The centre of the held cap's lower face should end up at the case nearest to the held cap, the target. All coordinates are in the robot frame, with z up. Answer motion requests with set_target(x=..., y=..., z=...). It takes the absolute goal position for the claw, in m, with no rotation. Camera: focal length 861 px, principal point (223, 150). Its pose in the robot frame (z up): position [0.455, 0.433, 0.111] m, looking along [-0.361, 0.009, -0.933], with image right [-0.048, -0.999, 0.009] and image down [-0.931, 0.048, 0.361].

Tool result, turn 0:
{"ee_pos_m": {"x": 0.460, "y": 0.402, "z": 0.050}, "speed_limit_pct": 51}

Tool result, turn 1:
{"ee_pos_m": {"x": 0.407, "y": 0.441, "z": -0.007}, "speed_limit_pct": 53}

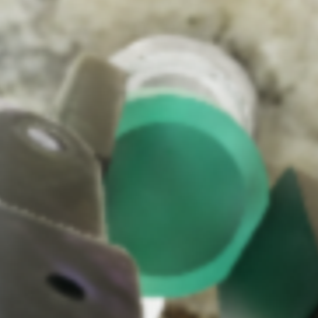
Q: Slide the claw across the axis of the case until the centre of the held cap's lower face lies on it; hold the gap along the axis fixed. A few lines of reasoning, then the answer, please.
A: Now at {"x": 0.407, "y": 0.441, "z": -0.007}
Move by {"x": 0.002, "y": -0.001, "z": 0.000}
x: 0.407 + 0.002 = 0.409
y: 0.441 - 0.001 = 0.440
z: -0.007 + 0.000 = -0.007
So: set_target(x=0.409, y=0.440, z=-0.007)
